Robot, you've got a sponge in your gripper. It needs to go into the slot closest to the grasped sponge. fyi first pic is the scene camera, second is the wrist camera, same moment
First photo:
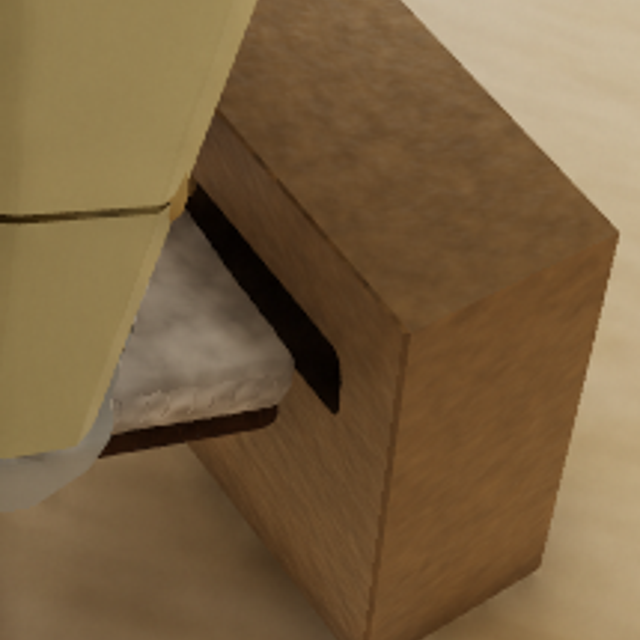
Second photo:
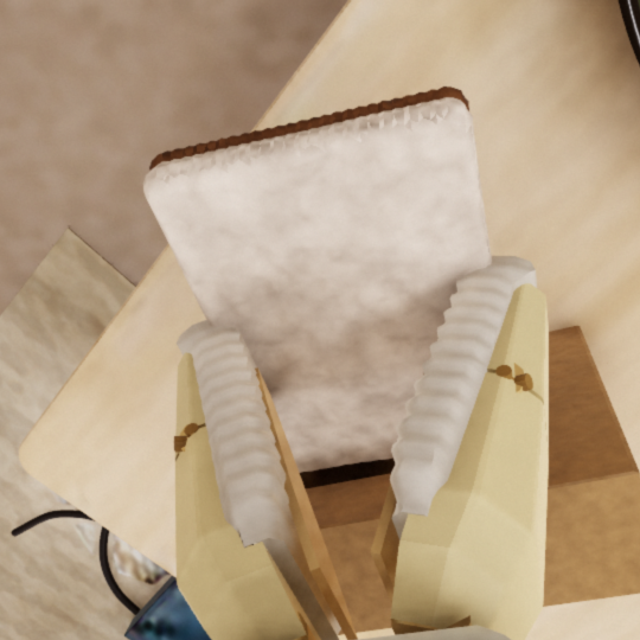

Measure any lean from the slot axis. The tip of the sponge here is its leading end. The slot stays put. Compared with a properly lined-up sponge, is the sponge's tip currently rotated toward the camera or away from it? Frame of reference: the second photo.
The tip is rotated 21° away from the camera.

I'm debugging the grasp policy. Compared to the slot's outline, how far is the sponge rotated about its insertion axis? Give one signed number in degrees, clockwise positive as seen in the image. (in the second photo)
-2°
